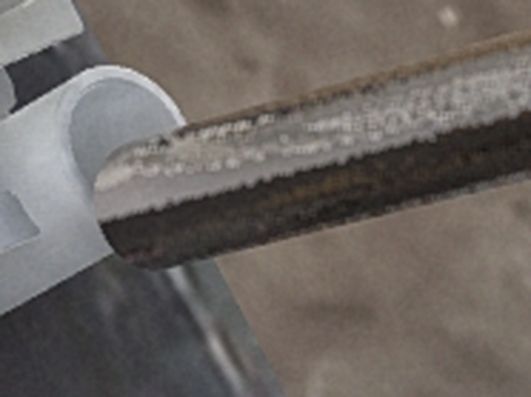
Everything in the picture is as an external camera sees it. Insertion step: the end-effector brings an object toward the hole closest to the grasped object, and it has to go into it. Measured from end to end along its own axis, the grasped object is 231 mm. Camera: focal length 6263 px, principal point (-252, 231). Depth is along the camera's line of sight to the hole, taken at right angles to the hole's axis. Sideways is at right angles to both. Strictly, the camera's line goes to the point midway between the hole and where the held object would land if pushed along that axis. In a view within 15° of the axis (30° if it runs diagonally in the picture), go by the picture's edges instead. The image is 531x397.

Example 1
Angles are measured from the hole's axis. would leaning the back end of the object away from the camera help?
yes

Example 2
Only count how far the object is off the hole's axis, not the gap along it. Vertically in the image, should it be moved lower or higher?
Higher

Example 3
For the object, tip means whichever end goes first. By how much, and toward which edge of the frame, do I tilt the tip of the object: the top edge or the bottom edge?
8° toward the bottom edge

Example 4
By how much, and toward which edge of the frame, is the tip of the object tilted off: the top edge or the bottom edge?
8° toward the top edge

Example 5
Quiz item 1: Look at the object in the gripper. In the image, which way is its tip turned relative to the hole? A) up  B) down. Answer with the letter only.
A

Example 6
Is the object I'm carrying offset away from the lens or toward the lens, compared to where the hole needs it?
It's offset toward the lens.

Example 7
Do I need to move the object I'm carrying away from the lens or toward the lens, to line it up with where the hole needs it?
I need to move it away from the lens.

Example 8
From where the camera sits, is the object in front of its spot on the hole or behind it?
in front
